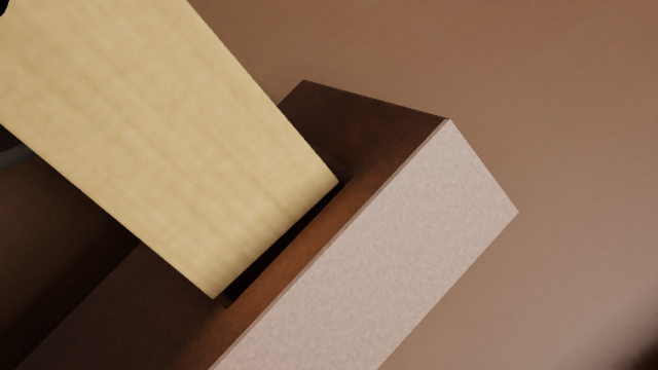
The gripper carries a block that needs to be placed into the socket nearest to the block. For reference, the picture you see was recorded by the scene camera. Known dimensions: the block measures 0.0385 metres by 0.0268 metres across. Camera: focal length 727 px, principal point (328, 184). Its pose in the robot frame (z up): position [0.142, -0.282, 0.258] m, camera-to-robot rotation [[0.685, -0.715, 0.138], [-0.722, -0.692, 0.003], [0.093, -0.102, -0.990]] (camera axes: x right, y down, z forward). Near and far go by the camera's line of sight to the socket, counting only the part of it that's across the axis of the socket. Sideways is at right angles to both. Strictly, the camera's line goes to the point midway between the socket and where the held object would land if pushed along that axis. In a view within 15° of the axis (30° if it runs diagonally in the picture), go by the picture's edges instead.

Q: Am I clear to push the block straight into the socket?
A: Not yet. Tilt the block's tail end 9 degrees further from the camera, pivoting on its leading end. Twist it 6 degrees anticlockwise, as seen from its tail end. Move the block 2 mm to the right. Then push it straight in.
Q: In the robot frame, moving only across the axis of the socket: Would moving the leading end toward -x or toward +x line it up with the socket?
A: +x
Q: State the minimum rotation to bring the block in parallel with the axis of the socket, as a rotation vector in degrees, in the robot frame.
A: [-9, 0, 0]
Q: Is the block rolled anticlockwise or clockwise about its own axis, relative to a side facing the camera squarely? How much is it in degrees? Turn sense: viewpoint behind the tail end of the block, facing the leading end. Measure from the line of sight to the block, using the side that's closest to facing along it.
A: clockwise, 4 degrees
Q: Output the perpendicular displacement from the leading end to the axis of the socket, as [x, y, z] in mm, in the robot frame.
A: [1.8, 0.1, -0.2]
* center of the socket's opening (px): (270, 218)
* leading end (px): (256, 214)
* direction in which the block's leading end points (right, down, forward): [0.53, 0.61, 0.59]
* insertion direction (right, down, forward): [0.60, 0.66, 0.46]
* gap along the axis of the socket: 3 mm
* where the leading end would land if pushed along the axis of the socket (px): (265, 224)
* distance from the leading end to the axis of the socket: 2 mm
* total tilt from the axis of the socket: 9 degrees
